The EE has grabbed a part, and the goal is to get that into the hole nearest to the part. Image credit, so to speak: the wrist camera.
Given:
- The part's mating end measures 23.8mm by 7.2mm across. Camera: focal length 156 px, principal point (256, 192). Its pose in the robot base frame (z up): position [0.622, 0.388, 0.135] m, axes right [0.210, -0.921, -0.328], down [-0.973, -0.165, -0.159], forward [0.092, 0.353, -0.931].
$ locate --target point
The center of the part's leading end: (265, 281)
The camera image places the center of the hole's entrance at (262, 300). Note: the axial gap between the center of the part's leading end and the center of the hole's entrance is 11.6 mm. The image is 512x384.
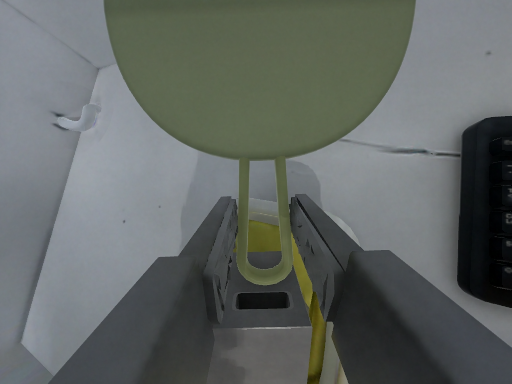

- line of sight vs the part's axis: 56°
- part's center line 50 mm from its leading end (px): (261, 165)
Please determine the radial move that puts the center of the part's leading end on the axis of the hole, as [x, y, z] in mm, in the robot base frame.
[-0.1, 1.7, -0.1]
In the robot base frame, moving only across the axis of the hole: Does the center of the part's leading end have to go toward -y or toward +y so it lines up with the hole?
+y
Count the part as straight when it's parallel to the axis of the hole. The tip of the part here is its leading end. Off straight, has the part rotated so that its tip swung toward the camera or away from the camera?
Toward the camera
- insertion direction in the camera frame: [0.04, 0.95, 0.30]
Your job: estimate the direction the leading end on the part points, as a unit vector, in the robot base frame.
[-0.96, -0.17, -0.23]
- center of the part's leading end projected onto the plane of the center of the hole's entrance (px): (265, 301)
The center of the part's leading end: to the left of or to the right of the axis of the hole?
right
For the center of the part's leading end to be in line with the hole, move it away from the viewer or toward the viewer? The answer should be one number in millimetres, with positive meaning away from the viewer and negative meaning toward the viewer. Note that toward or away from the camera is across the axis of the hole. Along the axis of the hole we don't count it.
0.6
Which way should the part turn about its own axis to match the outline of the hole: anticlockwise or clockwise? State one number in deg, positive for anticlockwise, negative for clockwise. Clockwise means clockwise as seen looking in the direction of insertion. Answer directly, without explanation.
0
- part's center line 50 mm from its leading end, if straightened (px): (262, 165)
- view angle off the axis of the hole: 38°
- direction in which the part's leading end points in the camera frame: [0.03, 1.00, 0.06]
